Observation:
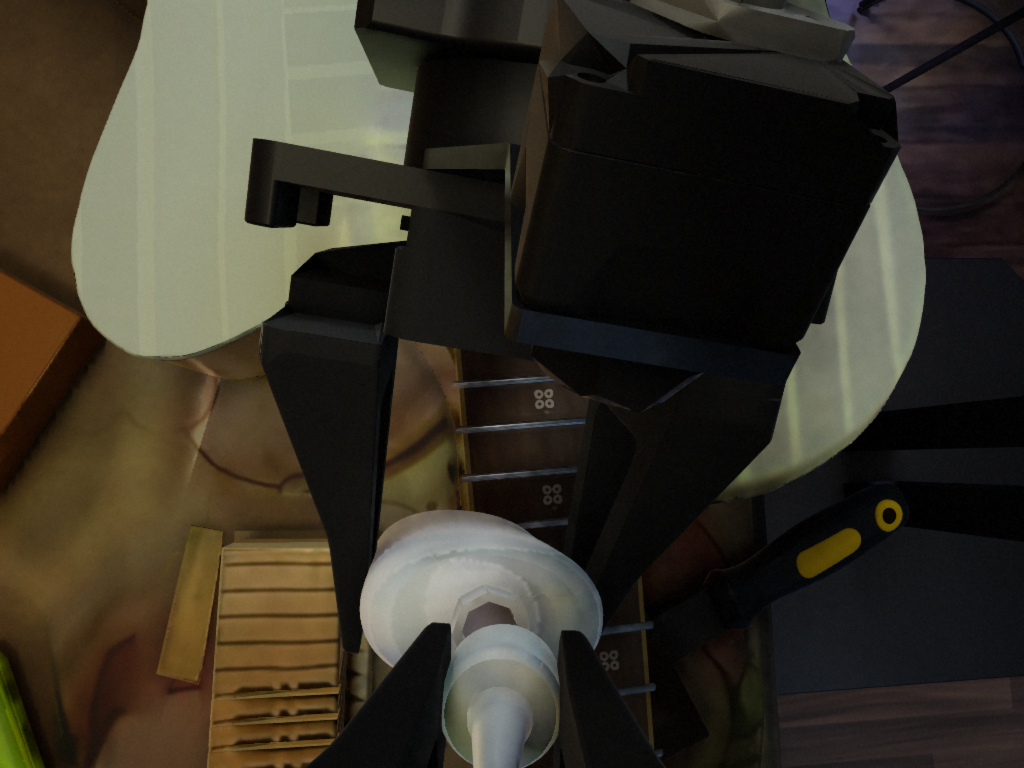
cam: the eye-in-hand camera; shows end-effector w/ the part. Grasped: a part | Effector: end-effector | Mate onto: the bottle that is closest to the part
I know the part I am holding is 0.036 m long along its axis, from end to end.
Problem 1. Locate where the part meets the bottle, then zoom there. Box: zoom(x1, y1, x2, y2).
zoom(360, 498, 630, 768)
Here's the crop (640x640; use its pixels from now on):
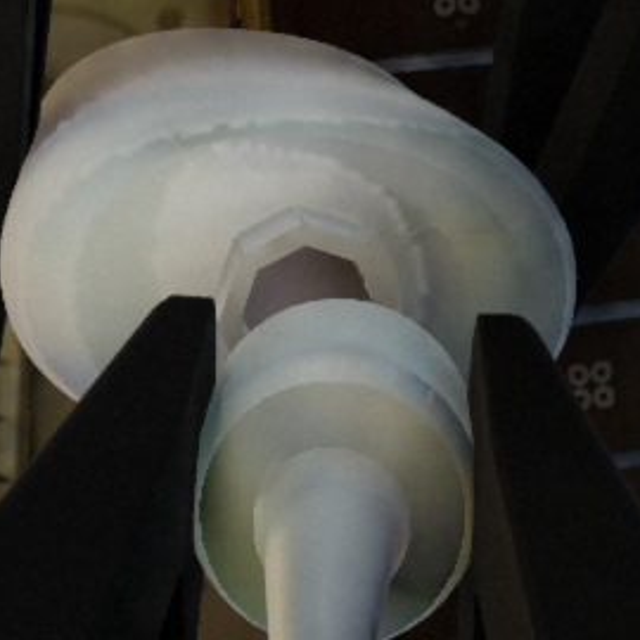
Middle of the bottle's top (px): [310, 316]
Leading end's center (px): [339, 434]
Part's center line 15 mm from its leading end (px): [330, 542]
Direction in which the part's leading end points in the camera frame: [0.02, 0.01, 1.00]
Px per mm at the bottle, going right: 14.6
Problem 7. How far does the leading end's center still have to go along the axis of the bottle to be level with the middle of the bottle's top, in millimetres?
Hard to tell from nearly end-on: about 9 to 23 mm. A side view would settle it.
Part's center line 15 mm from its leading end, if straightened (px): [373, 516]
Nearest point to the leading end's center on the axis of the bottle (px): [333, 365]
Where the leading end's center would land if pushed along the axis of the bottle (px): [315, 377]
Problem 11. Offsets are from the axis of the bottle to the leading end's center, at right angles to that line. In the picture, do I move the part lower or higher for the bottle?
Move it higher in the picture.
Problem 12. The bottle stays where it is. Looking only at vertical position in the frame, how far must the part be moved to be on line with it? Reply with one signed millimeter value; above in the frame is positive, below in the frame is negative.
+4 mm
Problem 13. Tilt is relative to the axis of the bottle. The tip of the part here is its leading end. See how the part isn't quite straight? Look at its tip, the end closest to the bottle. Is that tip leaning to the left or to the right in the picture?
Right
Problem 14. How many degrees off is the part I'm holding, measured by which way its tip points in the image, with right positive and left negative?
9°
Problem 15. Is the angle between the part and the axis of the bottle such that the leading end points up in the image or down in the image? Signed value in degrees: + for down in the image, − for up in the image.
-5
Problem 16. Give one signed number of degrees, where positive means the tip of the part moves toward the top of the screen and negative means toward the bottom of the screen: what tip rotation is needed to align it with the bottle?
-5
